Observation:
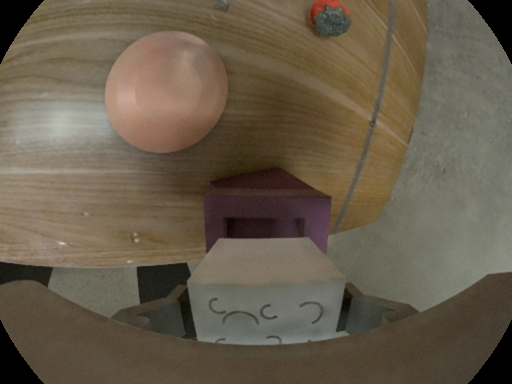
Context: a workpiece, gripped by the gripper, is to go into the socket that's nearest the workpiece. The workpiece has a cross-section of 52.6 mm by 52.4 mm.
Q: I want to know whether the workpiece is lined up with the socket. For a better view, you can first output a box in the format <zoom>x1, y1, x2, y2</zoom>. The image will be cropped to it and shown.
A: <zoom>160, 174, 370, 384</zoom>
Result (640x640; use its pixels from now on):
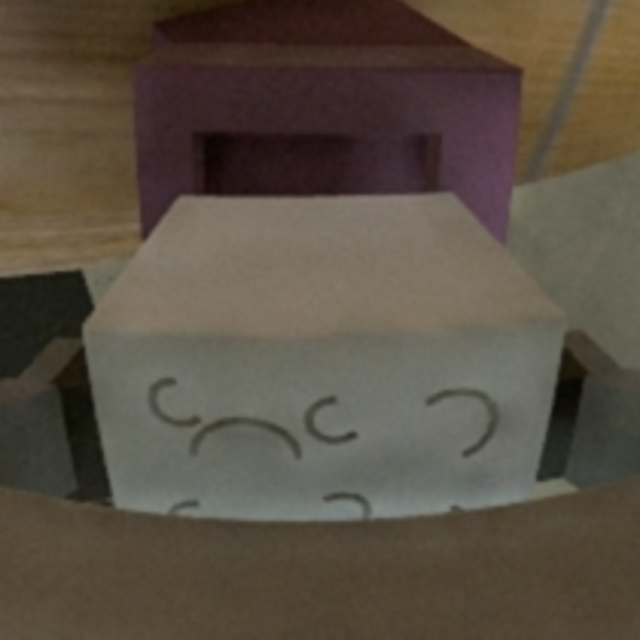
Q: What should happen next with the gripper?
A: Tilt the workpiece's rear end 6 degrees to the far side, pivoting on its leading end. Shift the workpiece 4 mm to the near side. Then guide it straight in.
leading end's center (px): (316, 320)
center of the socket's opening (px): (315, 248)
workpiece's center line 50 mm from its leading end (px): (324, 493)
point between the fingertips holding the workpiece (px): (320, 385)
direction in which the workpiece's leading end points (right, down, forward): [0.02, -0.04, 1.00]
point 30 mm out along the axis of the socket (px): (318, 317)
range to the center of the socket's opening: 14.1 cm
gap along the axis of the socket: 24 mm
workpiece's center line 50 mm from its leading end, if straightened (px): (325, 517)
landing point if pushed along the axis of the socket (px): (314, 264)
